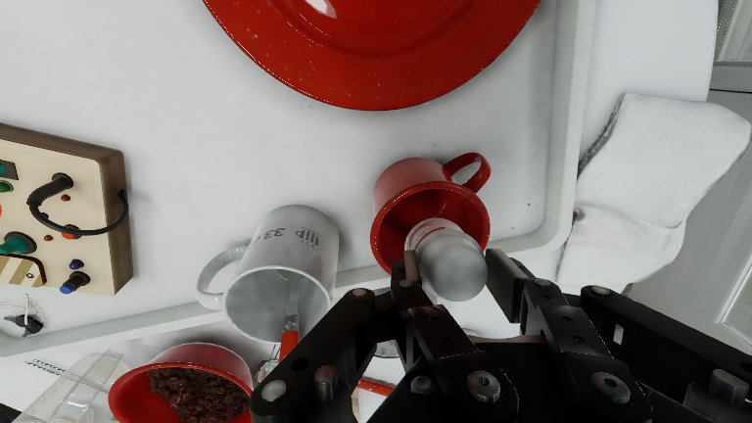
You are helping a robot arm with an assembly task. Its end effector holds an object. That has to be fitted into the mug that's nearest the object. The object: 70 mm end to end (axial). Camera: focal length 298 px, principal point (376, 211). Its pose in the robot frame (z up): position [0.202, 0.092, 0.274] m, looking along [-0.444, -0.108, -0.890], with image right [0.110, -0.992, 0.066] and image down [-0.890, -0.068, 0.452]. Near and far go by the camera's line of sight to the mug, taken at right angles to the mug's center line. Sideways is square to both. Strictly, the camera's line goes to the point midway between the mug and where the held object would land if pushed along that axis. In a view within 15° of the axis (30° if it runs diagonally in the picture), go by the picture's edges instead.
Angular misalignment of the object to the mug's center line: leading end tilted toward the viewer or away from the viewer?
Away
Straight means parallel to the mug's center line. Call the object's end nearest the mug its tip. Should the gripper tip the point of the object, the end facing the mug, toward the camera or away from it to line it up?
Toward the camera
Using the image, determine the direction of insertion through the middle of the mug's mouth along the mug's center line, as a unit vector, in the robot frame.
[0.00, 0.00, -1.00]
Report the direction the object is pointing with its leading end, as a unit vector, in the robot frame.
[-0.40, -0.15, -0.90]
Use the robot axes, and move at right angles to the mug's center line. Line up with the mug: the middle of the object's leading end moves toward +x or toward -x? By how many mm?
-x, 0.2 mm
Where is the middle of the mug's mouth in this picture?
(430, 239)
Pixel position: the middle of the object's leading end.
(436, 249)
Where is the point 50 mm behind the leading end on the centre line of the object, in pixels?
(450, 265)
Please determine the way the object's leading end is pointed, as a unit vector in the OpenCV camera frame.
[0.05, -0.04, 1.00]
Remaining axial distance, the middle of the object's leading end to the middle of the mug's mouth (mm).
13.9 mm
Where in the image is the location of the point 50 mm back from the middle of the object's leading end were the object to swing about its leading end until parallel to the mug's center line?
(458, 299)
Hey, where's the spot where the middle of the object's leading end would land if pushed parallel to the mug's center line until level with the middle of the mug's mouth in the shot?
(431, 238)
